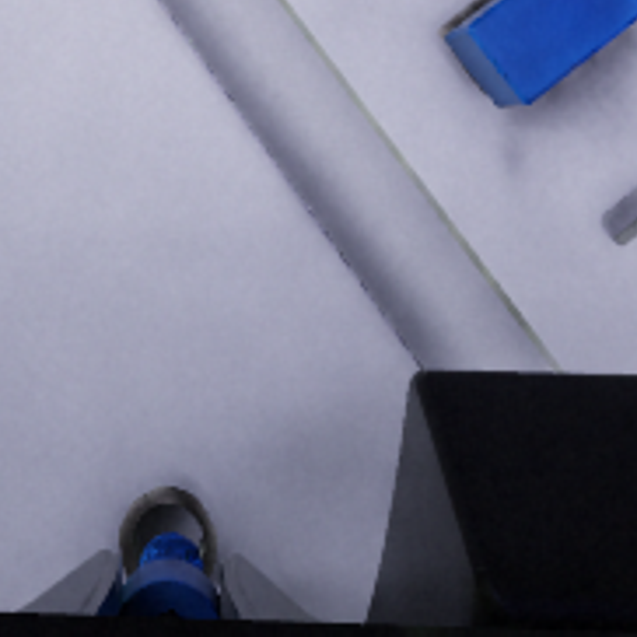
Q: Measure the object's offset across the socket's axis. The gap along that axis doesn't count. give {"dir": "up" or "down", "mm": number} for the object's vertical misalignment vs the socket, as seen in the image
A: {"dir": "down", "mm": 1.7}
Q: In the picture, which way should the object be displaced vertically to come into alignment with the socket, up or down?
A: Up
